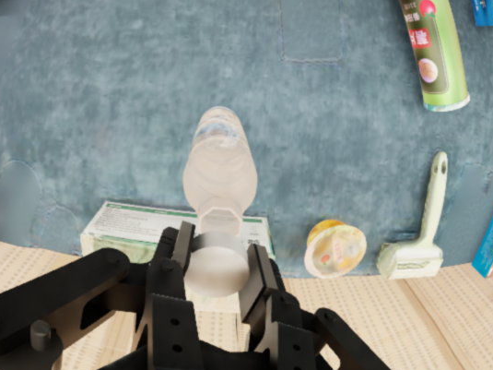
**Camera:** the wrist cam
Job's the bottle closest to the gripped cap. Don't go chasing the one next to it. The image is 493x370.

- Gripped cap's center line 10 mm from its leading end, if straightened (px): (215, 270)
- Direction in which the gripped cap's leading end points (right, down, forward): [0.01, -0.24, 0.97]
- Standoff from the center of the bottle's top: 20.9 mm
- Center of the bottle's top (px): (220, 226)
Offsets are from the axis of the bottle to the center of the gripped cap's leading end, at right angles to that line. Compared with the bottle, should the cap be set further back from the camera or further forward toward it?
Further forward
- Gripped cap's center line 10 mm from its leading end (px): (215, 269)
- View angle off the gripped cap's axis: 36 degrees
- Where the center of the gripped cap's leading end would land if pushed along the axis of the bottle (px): (216, 234)
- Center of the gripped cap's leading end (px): (215, 257)
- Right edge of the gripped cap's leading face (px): (247, 257)
